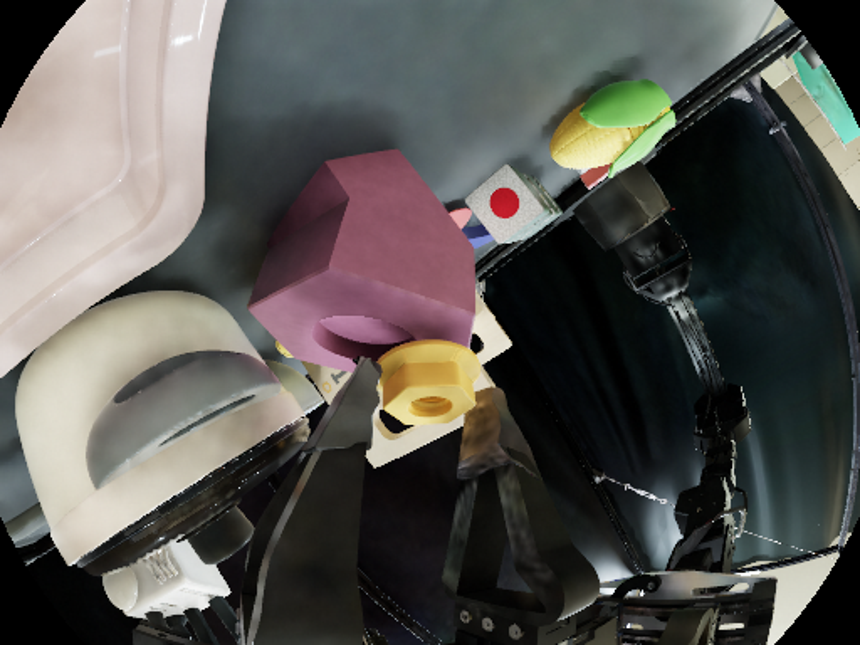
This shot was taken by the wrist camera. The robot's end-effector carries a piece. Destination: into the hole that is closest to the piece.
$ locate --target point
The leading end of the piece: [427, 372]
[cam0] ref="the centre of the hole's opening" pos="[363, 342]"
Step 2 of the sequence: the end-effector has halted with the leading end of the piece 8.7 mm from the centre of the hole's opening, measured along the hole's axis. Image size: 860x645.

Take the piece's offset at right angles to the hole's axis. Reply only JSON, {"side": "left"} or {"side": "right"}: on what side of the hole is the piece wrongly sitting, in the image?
{"side": "right"}
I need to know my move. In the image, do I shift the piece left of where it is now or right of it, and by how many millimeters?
Left of it, 21.7 mm
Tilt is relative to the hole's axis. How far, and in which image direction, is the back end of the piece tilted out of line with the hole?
5° to the right
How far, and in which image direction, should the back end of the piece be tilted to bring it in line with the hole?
5° to the left
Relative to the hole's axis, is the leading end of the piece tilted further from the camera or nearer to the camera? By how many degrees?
15° further
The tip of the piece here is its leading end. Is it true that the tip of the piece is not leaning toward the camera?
Yes
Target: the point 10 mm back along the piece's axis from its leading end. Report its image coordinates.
[429, 399]
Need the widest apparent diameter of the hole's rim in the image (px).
108
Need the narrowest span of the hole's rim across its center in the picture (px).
44
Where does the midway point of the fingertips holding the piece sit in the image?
[431, 372]
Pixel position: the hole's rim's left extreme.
[311, 336]
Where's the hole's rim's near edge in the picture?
[361, 316]
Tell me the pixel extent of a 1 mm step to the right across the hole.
2.9
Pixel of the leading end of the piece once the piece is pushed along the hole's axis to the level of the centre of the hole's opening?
[428, 347]
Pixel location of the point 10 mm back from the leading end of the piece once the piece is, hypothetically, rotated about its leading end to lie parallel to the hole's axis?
[425, 402]
